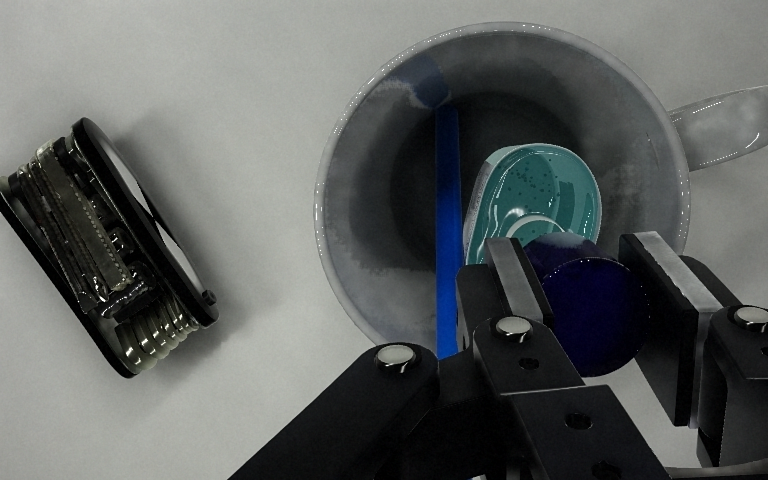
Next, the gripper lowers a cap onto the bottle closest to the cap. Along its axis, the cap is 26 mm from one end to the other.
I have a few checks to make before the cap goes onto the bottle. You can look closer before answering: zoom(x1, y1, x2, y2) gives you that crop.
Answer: zoom(450, 160, 680, 390)
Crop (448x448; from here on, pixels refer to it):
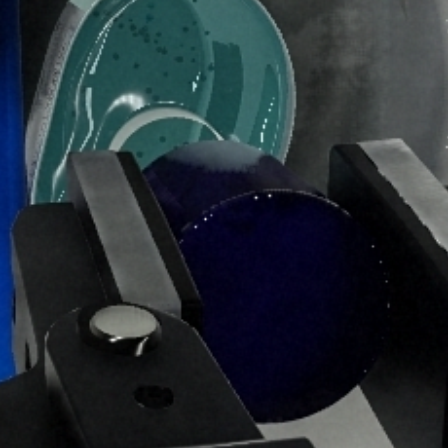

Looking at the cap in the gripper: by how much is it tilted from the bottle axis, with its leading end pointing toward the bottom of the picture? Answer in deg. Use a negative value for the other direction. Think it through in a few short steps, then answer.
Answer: Leading end at (211, 238)
20 mm back along its center line: (256, 291)
If it were straight, that would be at (236, 272)
The difference has a component of 19.1 px toward the bottom of the picture
At about 10.09 px/mm, that's 19.1 / 10.09 = 1.9 mm
Its back end leans asin(1.9 / 20) = 5° that way, so its leading end points toward the top of the picture
Answer: -5

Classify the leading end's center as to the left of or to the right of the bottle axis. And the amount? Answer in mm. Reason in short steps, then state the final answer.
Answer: Leading end at (211, 238), bottle at (162, 168)
Gap along the axis ≈ 26.5 mm
Pushed straight on, it lands at (187, 204)
Its miss has a component of 25.3 px right
Scale that way ≈ 7.98 px/mm
Offset = 25.3 / 7.98 = 3.2 mm
Answer: Right, 3.2 mm

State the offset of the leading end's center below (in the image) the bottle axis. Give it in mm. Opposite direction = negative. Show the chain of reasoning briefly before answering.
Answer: Leading end at (211, 238), bottle at (162, 168)
Gap along the axis ≈ 26.5 mm
Pushed straight on, it lands at (187, 204)
Its miss has a component of 35.2 px toward the bottom of the picture
Scale that way ≈ 7.8 px/mm
Offset = 35.2 / 7.8 = 4.5 mm
Answer: 4.5

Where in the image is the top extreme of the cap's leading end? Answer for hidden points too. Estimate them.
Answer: (216, 139)

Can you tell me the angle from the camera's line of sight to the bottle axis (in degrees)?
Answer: 8°

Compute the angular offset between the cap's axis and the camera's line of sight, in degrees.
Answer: 19°

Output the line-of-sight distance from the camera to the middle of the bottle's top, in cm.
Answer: 20.1 cm

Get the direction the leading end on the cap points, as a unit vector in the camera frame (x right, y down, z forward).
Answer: [0.00, -0.21, 0.98]

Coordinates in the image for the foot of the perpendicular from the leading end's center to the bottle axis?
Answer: (183, 197)
